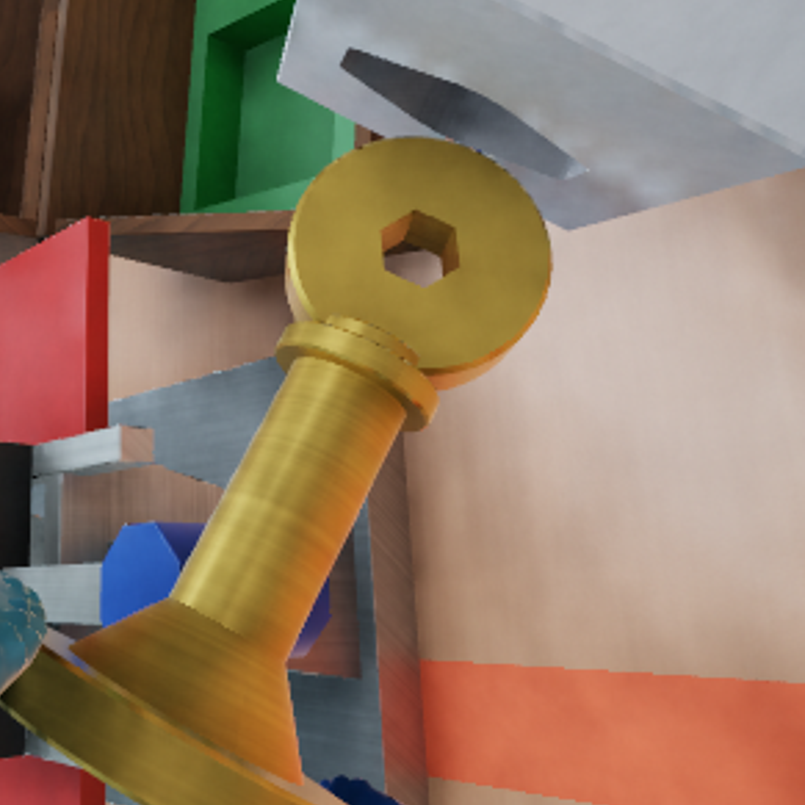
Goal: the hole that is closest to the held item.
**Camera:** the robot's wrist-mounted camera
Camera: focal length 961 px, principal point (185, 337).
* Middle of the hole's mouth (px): (459, 116)
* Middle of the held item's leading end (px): (464, 163)
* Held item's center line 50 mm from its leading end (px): (264, 555)
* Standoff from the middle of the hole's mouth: 4.4 mm
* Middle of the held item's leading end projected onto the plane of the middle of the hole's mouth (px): (482, 128)
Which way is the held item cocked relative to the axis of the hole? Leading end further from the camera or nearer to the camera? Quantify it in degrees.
Further, 17 degrees
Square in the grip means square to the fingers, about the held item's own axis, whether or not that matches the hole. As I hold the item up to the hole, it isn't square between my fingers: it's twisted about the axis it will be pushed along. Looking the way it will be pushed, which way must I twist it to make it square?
Clockwise
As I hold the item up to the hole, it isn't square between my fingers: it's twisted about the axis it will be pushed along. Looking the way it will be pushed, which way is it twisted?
Counterclockwise
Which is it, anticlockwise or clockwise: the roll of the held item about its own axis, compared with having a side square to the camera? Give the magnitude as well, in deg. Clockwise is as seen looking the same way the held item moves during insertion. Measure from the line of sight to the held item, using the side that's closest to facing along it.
Anticlockwise, 1 degree
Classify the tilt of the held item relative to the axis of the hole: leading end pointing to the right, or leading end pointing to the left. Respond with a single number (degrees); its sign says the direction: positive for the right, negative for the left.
0
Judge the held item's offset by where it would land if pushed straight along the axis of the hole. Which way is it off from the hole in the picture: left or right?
Right
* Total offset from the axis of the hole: 3.1 mm
